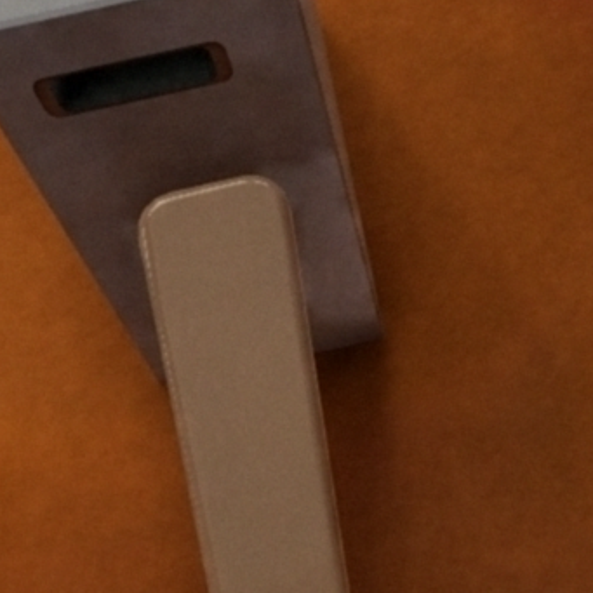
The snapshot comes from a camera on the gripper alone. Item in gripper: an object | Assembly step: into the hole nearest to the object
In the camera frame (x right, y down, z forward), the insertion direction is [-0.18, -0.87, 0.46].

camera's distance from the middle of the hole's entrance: 11.6 cm
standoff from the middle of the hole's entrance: 11.4 mm
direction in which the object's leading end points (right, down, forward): [-0.21, -0.89, 0.40]

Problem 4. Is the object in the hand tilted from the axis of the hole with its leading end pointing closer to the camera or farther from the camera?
closer

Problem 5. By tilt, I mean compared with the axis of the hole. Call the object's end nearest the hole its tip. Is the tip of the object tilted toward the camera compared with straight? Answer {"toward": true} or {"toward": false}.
{"toward": true}
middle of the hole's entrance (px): (134, 80)

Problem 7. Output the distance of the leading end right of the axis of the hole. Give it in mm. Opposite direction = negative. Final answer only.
4.7

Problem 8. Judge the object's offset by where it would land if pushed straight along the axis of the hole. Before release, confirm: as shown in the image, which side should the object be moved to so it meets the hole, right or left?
Left
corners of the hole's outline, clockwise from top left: (45, 81), (207, 45), (220, 79), (63, 113)

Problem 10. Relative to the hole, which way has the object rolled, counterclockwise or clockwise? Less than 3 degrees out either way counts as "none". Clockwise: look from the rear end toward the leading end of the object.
none
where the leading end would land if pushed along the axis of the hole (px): (192, 75)

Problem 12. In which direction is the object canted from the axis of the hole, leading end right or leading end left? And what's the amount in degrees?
left, 1 degree

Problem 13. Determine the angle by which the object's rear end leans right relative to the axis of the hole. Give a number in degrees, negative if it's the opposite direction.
1
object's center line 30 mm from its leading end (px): (274, 560)
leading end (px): (209, 190)
